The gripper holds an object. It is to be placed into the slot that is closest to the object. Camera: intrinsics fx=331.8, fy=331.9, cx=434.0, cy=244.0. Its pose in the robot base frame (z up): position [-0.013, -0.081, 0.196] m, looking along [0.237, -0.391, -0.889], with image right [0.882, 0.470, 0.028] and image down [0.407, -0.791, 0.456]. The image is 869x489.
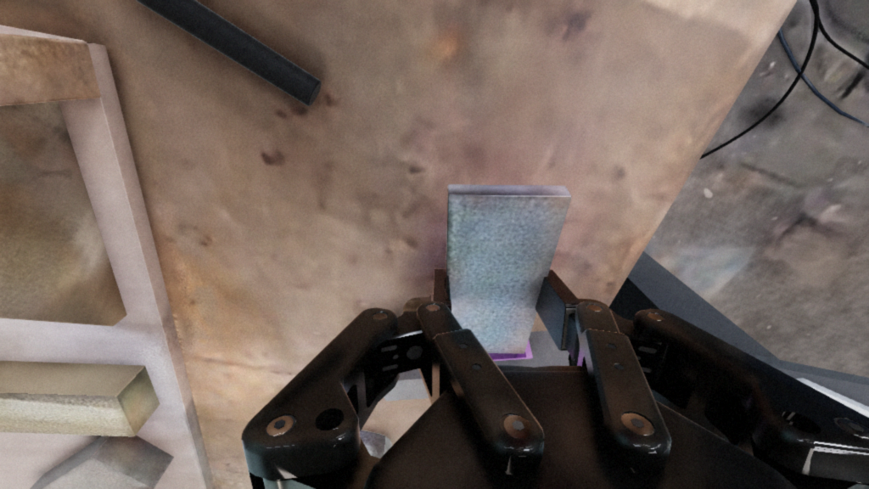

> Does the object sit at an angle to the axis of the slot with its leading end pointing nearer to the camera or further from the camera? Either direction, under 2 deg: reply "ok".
nearer

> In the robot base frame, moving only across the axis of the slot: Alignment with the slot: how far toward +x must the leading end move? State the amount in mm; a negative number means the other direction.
0.2

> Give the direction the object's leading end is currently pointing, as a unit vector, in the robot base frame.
[0.46, -0.86, -0.23]

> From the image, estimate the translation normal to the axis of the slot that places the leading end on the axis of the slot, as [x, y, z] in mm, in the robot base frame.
[0.2, 0.2, -0.1]

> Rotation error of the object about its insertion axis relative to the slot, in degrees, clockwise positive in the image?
+2.5

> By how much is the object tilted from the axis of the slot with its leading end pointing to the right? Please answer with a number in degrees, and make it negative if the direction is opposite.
-0.8

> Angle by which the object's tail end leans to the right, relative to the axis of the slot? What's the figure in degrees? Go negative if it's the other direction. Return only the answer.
0.8

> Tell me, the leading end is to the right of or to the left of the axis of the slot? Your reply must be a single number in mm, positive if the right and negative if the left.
-0.2

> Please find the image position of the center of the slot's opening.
[483, 351]

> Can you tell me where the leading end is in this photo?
[483, 347]

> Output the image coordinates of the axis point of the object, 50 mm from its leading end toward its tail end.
[493, 291]

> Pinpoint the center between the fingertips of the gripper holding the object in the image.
[491, 285]

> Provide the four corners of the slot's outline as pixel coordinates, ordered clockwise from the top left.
[441, 345], [522, 339], [526, 357], [443, 363]

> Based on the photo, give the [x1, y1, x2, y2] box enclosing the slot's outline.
[441, 339, 526, 363]

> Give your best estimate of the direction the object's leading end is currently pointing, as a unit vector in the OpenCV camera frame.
[0.00, 0.76, 0.65]

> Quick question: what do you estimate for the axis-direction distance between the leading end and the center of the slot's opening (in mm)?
6.0 mm

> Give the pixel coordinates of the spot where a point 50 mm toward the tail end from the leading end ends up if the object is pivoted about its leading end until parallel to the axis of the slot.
[489, 307]

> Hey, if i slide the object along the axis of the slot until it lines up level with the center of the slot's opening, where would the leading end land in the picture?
[483, 351]

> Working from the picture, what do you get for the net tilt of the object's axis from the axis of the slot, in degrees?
11.6 deg
